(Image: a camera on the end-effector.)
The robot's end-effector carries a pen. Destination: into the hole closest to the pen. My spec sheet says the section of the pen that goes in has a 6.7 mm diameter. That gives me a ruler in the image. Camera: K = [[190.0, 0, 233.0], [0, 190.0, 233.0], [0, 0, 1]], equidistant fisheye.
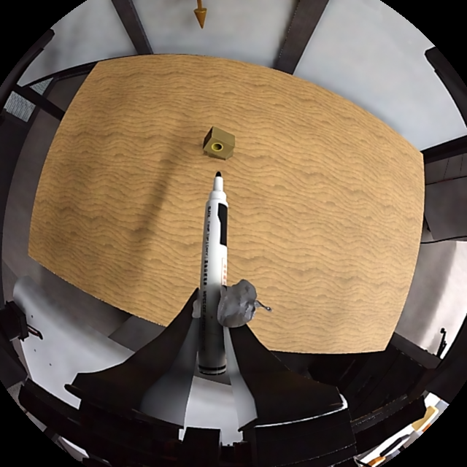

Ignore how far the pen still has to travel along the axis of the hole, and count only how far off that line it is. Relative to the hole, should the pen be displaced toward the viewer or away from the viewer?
Toward the viewer
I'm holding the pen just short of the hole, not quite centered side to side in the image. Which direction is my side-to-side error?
Rightward.
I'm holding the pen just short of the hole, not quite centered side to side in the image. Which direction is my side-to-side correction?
Leftward.
